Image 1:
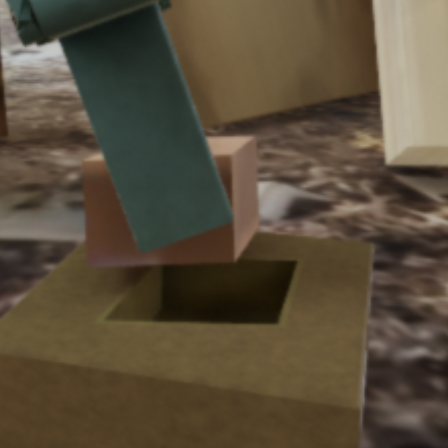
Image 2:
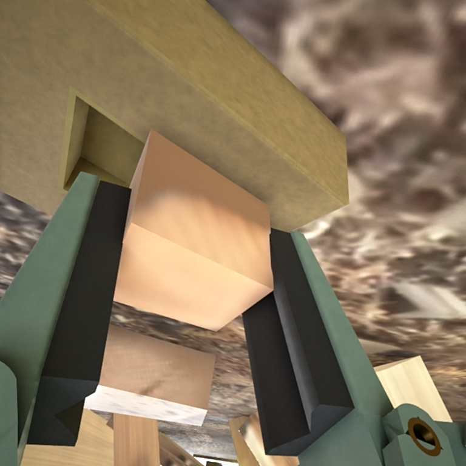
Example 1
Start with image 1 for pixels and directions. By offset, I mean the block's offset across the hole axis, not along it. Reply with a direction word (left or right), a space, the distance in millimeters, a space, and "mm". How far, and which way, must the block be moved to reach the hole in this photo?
right 7.5 mm

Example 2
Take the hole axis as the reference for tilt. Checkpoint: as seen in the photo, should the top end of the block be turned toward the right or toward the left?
right

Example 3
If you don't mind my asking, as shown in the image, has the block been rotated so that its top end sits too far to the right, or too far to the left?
Its top end sits 3° too far to the left.

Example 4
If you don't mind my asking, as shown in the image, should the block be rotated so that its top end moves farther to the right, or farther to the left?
Its top end should move 3° farther to the right.

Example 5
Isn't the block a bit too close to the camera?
No

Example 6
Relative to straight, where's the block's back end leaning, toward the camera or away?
It's leaning away from the camera.

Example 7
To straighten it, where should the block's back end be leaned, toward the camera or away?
It should be leaned toward the camera.

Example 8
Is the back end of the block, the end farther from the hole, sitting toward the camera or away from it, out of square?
Away from it
